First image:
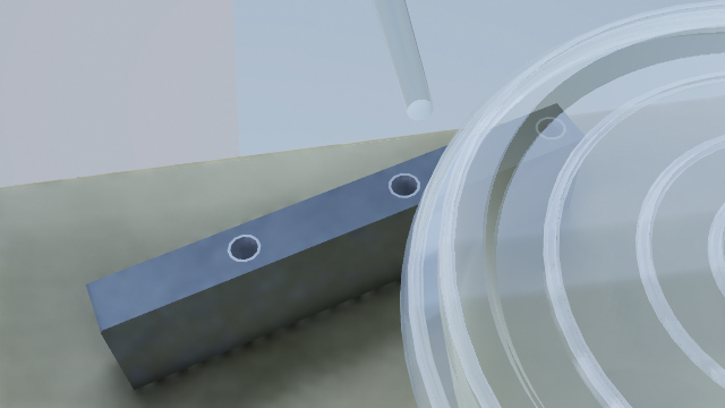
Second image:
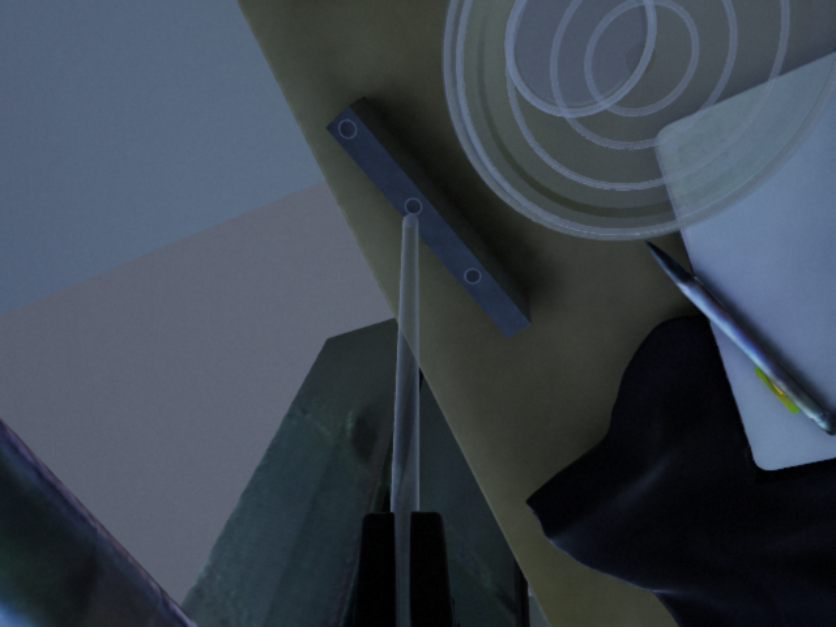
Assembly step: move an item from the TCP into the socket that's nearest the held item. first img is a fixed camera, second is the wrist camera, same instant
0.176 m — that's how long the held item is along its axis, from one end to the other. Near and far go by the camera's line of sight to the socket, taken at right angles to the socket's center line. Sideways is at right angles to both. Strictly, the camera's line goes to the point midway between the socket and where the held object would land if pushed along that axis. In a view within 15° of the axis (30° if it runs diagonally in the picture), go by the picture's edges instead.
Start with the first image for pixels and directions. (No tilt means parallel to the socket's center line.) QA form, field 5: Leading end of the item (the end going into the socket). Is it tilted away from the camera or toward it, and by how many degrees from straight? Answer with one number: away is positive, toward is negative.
5°

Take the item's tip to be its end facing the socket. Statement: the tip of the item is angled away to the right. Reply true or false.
true

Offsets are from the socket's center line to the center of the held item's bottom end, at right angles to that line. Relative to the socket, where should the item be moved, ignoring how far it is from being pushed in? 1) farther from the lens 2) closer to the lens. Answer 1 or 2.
1

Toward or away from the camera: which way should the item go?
Away from the camera

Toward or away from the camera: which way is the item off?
Toward the camera

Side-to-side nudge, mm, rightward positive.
-3.6 mm

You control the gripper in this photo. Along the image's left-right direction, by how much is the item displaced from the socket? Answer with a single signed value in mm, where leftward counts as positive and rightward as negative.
-3.6 mm

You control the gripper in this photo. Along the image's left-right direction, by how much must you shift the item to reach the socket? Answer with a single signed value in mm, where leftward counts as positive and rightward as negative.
+3.6 mm
